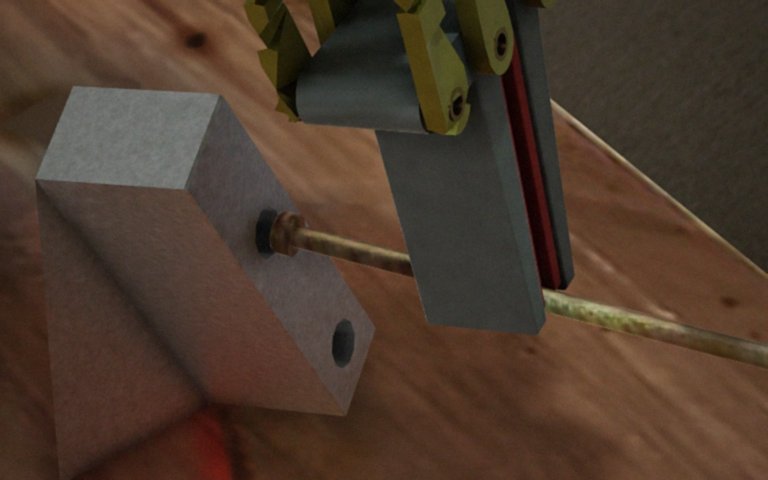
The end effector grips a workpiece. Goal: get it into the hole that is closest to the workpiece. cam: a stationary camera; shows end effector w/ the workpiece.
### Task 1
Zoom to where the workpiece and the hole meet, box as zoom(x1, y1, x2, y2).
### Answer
zoom(210, 140, 400, 330)
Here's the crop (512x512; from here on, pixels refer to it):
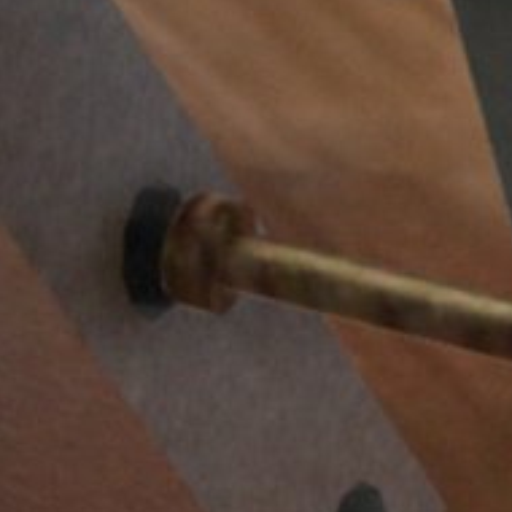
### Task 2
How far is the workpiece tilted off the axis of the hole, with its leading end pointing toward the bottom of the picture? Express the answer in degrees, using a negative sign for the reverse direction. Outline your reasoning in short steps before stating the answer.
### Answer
Leading end at (181, 245)
20 mm back along its center line: (432, 310)
If it were straight, that would be at (427, 264)
The difference has a component of 45.2 px toward the bottom of the picture
At about 13.95 px/mm, that's 45.2 / 13.95 = 3.2 mm
Its rear end leans asin(3.2 / 20) = 9° that way, so its leading end points toward the top of the picture
Final answer: -9
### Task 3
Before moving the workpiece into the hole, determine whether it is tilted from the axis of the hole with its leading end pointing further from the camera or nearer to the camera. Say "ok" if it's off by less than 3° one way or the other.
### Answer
Nearer
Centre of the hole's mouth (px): (156, 249)
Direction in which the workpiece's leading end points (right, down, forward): [-0.91, -0.23, 0.33]
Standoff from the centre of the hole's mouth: 1.9 mm
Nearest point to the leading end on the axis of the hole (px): (179, 251)
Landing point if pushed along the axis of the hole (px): (157, 243)
